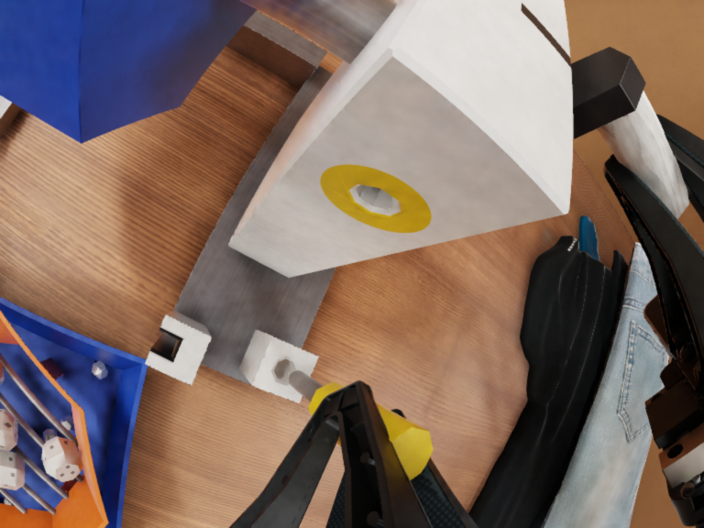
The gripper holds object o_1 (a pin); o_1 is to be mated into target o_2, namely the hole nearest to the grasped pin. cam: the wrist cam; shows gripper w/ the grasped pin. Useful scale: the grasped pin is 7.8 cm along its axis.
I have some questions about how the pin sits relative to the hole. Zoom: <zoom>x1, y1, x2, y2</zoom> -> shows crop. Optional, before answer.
<zoom>240, 310, 340, 410</zoom>
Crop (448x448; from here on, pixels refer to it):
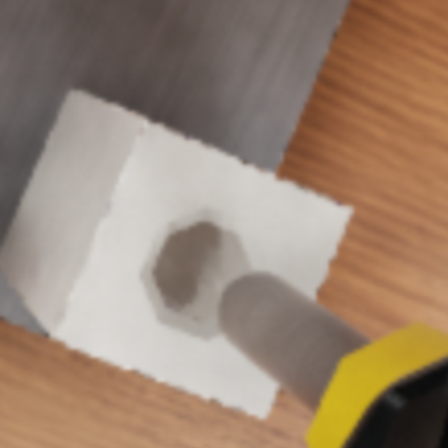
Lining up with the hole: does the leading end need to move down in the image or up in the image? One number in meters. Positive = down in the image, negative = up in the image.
-0.001
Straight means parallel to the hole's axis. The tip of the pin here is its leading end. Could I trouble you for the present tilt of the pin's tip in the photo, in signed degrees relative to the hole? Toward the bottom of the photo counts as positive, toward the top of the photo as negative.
-5°
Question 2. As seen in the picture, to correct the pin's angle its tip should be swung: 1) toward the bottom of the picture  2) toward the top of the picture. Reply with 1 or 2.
1
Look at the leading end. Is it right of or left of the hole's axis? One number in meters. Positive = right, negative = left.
0.002
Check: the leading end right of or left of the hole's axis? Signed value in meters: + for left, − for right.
-0.002
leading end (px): (239, 298)
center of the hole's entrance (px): (206, 274)
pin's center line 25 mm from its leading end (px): (347, 380)
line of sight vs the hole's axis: 19°
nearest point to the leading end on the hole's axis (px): (224, 286)
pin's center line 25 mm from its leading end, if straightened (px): (329, 357)
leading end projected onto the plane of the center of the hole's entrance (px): (221, 285)
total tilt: 6°
